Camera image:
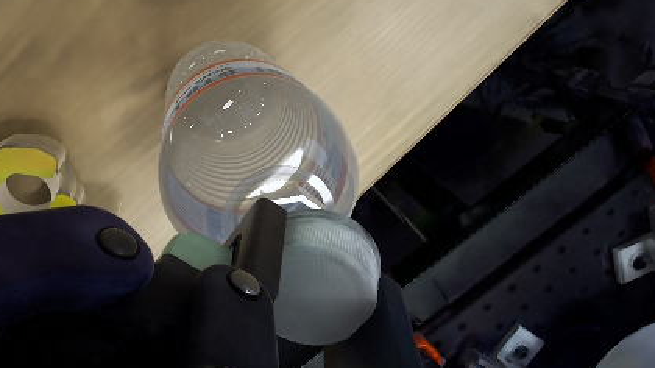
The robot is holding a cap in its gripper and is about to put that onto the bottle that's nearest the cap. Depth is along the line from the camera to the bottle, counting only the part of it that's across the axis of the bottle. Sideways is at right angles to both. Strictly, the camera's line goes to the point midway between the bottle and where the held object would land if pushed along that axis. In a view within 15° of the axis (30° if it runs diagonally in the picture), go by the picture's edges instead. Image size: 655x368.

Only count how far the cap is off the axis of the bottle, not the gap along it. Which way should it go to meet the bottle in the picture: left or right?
Left
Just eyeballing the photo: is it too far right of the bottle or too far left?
It's too far right.
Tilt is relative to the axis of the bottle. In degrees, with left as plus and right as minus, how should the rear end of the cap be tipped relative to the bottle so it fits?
-22°
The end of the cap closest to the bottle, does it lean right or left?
It leans right.
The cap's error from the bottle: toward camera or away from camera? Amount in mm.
Away from camera, 1.7 mm.
